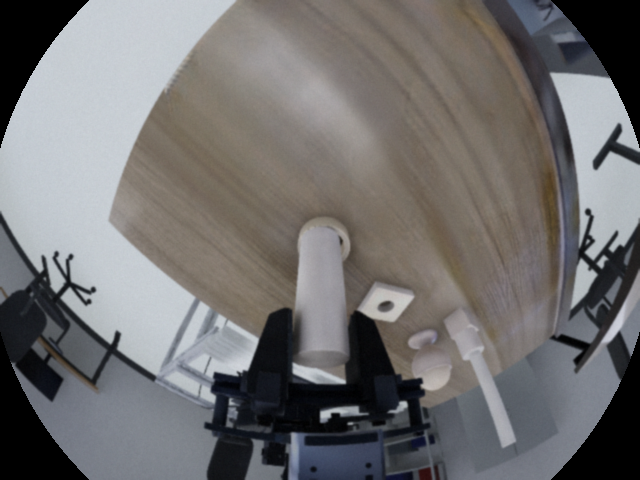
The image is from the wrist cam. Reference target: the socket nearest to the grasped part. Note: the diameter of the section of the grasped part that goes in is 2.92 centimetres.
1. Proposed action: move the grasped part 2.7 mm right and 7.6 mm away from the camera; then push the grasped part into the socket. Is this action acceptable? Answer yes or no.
No. Swing the grasped part's rear end 9° toward the camera, pivoting on its leading end. Then make that move, and slide it straight in.
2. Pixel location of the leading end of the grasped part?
(320, 242)
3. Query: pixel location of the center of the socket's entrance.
(323, 248)
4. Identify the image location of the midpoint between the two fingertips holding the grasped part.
(321, 319)
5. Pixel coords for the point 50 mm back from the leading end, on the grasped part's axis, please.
(321, 297)
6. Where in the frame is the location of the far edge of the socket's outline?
(323, 265)
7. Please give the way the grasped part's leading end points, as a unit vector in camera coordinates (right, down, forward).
[-0.01, -0.65, 0.76]
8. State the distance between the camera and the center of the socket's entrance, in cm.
17.8 cm
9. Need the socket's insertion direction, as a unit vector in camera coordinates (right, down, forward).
[0.01, -0.52, 0.86]
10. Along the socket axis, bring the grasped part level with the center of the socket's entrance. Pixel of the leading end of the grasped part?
(320, 240)
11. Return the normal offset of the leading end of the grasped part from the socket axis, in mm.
8.1 mm
